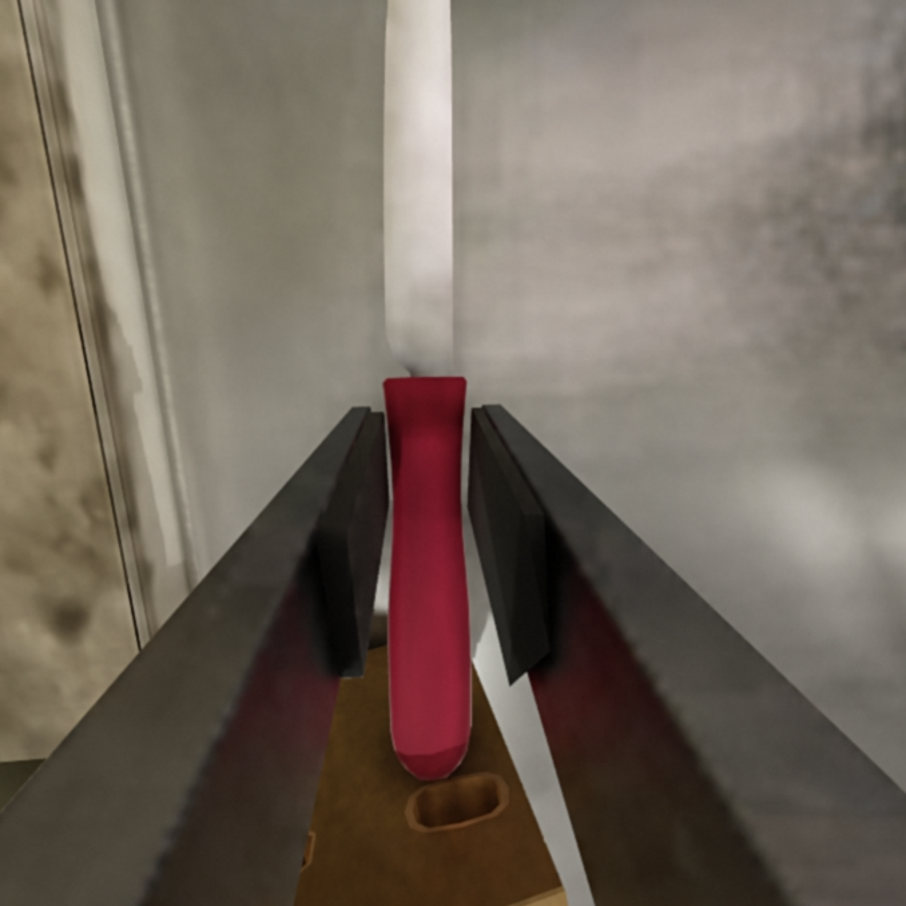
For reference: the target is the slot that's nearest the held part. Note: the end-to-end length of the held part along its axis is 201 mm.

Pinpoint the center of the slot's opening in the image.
[456, 800]
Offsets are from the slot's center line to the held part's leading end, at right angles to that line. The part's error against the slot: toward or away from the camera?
Away
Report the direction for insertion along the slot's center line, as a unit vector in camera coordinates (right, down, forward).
[0.20, 0.98, 0.07]
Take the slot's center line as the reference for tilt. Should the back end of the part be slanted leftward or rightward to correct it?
It should be slanted leftward.
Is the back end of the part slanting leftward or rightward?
It slants rightward.
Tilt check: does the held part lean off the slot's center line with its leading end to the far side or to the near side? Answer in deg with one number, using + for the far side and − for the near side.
+6
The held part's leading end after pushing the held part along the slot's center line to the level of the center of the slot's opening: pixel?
[434, 785]
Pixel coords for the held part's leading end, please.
[431, 771]
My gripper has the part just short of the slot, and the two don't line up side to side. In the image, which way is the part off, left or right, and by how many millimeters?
Left, 4.6 mm
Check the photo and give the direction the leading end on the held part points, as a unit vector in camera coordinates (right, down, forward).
[0.02, 0.99, 0.15]
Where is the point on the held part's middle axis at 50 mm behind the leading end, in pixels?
[429, 593]
